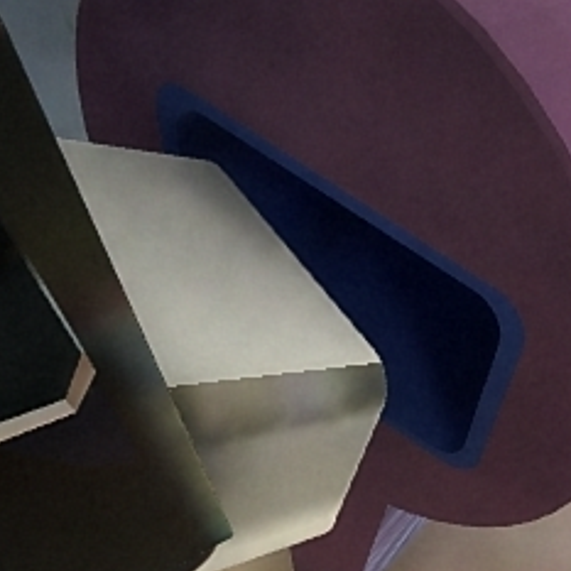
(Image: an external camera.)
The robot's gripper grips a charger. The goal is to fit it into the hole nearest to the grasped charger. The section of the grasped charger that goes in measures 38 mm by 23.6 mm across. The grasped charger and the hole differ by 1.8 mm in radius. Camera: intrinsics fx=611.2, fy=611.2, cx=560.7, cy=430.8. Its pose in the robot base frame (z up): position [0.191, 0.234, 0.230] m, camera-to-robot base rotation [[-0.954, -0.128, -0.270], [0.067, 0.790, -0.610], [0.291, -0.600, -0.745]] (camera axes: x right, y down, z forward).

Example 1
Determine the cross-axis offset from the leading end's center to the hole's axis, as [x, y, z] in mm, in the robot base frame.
[-0.2, 0.1, 0.3]

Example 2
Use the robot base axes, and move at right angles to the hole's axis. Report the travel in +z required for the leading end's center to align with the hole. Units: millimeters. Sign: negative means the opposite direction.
0.3

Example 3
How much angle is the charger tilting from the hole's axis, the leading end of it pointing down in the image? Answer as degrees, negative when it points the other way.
27
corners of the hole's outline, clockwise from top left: (169, 93), (510, 309), (458, 464), (203, 295)
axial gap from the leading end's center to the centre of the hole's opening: 9.4 mm
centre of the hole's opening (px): (331, 302)

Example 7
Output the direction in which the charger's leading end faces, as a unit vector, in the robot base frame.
[-0.76, -0.58, -0.31]
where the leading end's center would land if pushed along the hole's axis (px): (329, 303)
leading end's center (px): (268, 344)
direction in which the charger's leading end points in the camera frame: [0.59, -0.18, 0.79]
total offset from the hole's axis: 0.4 mm
